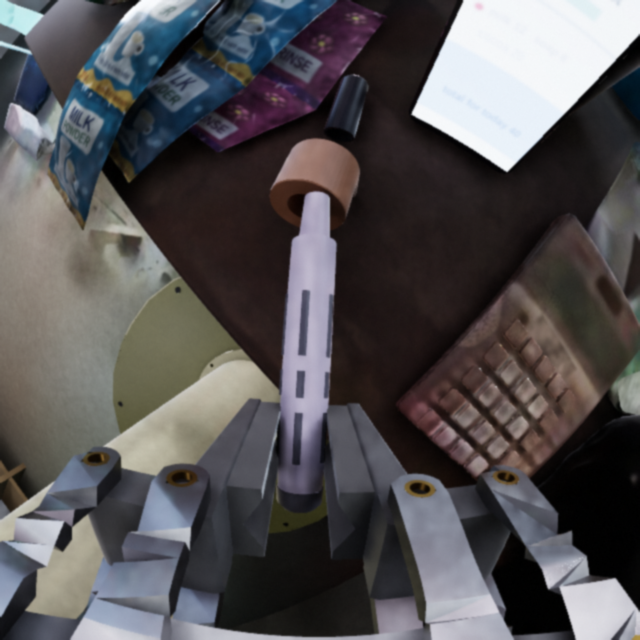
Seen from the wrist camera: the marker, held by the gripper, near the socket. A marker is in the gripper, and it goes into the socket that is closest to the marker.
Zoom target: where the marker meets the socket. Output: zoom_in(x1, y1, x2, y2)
zoom_in(140, 70, 420, 350)
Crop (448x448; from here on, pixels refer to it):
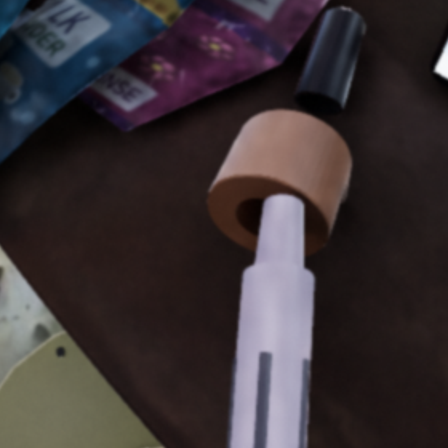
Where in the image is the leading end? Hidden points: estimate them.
(283,204)
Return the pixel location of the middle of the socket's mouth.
(266,220)
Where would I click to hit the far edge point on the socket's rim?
(260,237)
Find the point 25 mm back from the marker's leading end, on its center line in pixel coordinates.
(277,296)
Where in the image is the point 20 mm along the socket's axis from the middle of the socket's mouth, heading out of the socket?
(243,279)
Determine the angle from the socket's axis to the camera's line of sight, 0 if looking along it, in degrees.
54
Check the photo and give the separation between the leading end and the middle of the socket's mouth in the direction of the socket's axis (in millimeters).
1.8
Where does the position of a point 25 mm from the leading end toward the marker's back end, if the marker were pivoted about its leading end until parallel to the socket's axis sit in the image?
(252,284)
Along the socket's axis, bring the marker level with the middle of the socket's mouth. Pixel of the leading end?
(285,199)
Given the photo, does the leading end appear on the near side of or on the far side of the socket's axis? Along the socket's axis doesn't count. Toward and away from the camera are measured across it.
Near side
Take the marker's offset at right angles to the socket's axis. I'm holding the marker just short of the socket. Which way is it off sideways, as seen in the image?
Right.
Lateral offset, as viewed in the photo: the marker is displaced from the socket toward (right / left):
Right
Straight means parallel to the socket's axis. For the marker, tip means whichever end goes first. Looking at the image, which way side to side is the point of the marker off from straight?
Left
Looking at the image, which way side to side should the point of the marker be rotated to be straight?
Right
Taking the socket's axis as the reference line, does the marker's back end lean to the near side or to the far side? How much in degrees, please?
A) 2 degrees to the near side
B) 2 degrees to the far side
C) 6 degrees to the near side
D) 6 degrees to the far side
D
